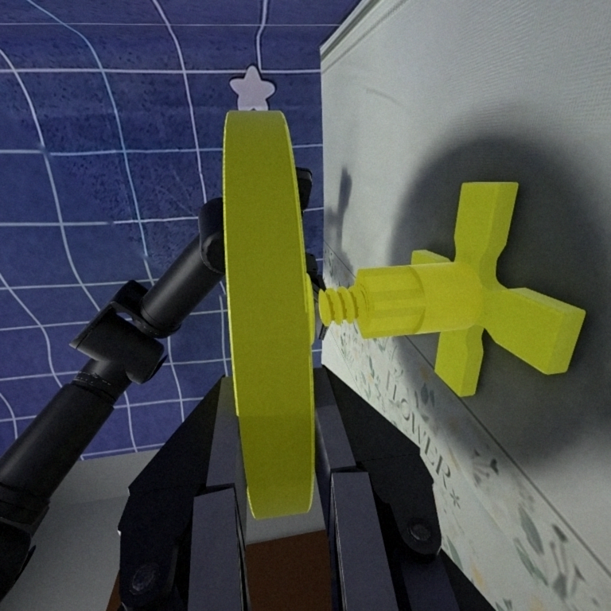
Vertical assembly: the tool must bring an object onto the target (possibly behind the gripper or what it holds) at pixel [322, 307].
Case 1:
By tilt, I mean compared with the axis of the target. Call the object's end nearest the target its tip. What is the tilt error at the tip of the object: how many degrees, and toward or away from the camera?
2° toward the camera

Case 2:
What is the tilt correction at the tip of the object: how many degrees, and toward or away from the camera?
2° away from the camera
